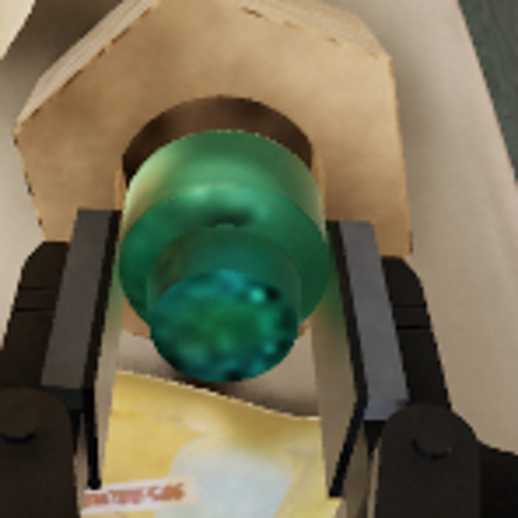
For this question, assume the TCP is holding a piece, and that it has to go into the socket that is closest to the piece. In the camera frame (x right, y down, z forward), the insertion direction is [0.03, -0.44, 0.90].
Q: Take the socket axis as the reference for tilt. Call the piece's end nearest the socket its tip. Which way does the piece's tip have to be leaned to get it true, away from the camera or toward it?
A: Away
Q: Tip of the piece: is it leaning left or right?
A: Right.
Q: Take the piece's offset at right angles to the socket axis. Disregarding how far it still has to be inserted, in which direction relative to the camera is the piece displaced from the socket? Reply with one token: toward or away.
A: toward
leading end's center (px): (223, 213)
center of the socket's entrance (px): (220, 196)
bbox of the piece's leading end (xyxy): [126, 126, 322, 289]
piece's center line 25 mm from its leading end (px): (222, 314)
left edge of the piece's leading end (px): (126, 218)
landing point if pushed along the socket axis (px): (221, 186)
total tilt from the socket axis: 8 degrees
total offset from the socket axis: 1.9 mm
